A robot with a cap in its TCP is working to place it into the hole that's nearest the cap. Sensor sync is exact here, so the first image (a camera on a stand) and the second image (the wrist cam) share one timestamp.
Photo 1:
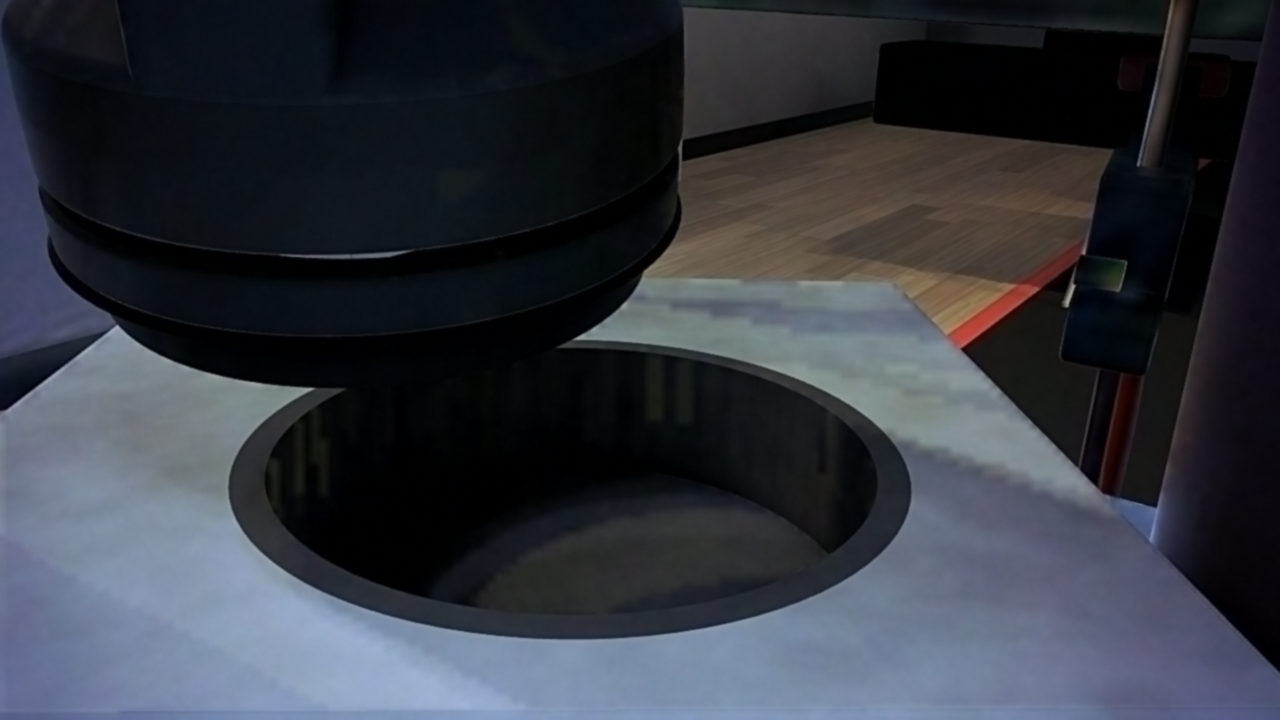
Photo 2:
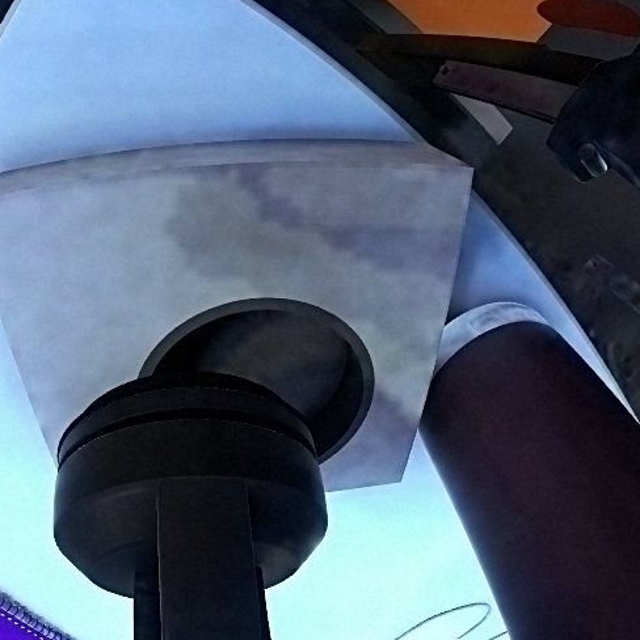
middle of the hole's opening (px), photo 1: (576, 446)
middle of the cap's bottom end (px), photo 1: (386, 247)
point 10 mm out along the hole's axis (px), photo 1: (577, 377)
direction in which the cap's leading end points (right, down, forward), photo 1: [-0.03, 0.85, 0.52]
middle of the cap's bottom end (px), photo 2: (186, 446)
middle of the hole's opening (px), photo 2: (257, 406)
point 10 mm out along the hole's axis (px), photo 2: (261, 425)
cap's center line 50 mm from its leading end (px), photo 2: (196, 603)
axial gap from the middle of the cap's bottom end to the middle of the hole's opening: 25 mm
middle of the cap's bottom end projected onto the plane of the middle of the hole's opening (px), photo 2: (183, 395)
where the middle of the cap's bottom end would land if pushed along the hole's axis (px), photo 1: (395, 419)
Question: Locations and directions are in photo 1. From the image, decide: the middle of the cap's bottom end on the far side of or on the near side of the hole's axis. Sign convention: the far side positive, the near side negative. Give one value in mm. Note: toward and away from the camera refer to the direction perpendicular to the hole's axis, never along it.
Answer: 11
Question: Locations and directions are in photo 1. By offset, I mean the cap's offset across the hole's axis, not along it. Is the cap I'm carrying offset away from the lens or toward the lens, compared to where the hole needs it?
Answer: It's offset away from the lens.
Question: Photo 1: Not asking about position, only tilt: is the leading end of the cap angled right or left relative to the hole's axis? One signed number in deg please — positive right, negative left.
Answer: 2
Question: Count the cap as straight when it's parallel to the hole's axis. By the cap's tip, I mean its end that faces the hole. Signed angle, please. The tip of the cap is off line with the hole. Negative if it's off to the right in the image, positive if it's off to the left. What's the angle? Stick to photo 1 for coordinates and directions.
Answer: -2°
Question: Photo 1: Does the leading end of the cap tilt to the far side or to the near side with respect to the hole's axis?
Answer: far side
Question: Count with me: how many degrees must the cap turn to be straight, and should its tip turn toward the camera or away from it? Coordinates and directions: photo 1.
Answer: 11 degrees, toward the camera.
